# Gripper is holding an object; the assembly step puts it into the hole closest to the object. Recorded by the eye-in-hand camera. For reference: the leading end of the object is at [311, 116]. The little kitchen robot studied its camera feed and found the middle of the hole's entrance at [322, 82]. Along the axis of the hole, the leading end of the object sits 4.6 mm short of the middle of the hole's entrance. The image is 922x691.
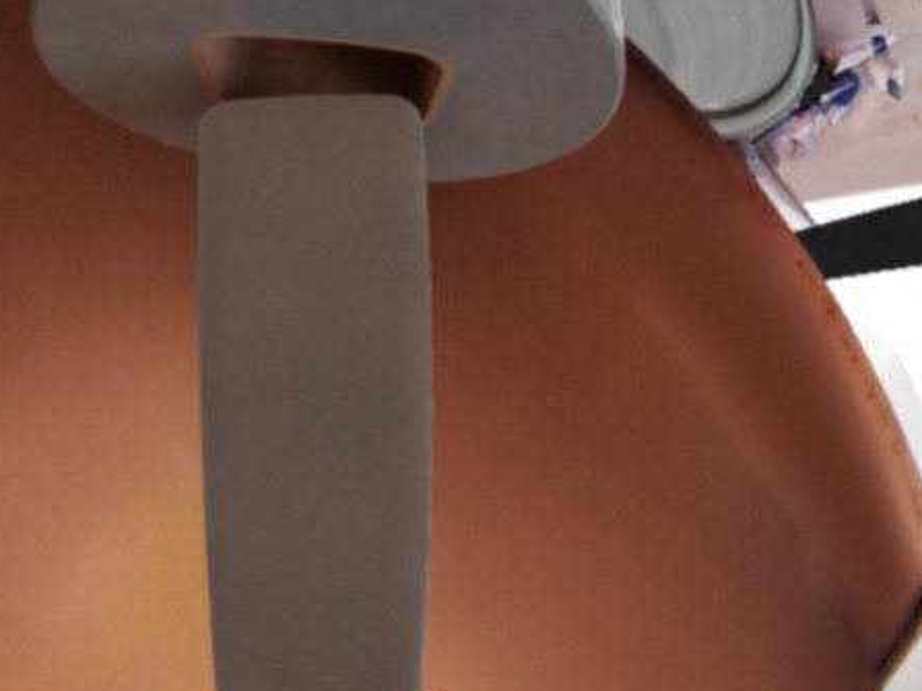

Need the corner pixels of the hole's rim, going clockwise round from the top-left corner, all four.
[198, 35], [448, 59], [421, 129], [223, 108]
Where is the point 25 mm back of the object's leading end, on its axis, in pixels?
[315, 291]
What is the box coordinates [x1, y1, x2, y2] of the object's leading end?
[202, 87, 414, 145]
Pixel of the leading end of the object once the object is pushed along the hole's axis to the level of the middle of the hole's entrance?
[315, 88]
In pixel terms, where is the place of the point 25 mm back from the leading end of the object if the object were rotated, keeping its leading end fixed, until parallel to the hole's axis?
[287, 289]
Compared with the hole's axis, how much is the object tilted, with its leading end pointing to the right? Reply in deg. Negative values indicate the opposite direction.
-8
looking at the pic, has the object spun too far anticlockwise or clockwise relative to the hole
anticlockwise
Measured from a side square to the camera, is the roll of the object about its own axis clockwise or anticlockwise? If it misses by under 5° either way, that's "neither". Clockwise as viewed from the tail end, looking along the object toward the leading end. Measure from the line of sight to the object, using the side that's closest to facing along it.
neither
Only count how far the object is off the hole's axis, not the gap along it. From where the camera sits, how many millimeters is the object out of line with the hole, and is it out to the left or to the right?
0.8 mm, to the left
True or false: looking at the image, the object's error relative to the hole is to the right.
False
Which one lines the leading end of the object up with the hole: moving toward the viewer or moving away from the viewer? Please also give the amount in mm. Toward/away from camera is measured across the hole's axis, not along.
toward, 2.0 mm
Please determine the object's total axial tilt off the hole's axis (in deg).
8°
